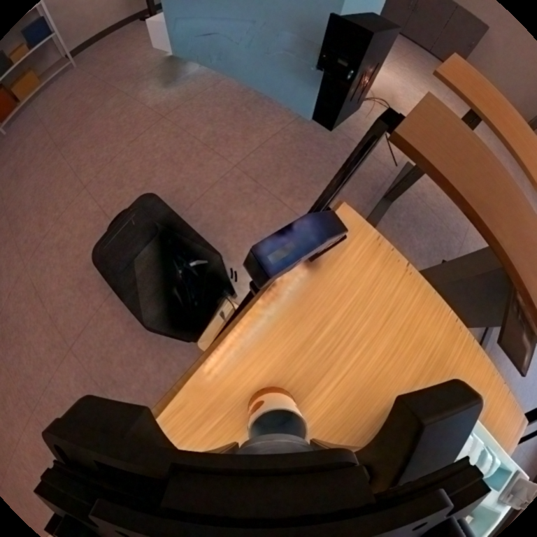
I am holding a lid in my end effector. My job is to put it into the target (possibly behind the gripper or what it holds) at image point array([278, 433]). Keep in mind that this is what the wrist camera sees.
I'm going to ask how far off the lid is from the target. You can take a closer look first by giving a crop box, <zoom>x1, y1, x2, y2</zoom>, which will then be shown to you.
<zoom>170, 340, 340, 510</zoom>
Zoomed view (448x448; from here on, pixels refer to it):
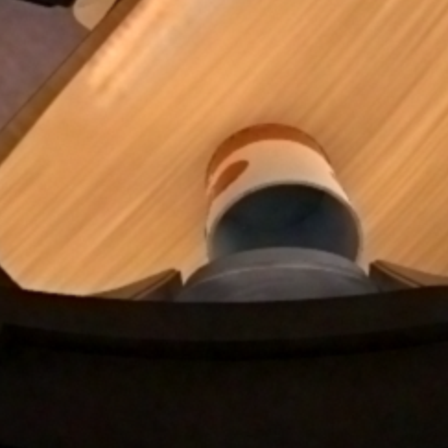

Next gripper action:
Tilt the lid's rear end 6.9° to the right and 26.2° toward the viewer, pivoting on its leading end. Move the lid 5 mm to the right and 9 mm away from the viewer. Then slide it straight in.

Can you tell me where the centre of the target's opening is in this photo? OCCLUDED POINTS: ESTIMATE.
(285, 248)

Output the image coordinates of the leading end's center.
(276, 296)

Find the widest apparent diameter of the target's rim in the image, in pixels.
148 px

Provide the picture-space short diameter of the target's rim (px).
122 px

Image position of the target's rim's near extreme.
(272, 184)

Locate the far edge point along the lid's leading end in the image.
(291, 335)

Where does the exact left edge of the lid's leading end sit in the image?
(183, 302)

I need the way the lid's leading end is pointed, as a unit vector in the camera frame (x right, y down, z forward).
[-0.02, -0.26, 0.97]

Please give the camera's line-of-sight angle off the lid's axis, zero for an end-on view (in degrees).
58.6°

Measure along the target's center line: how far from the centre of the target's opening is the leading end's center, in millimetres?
41 mm

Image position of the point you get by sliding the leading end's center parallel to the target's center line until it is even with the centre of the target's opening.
(262, 224)

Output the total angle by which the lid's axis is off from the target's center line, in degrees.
27.0°
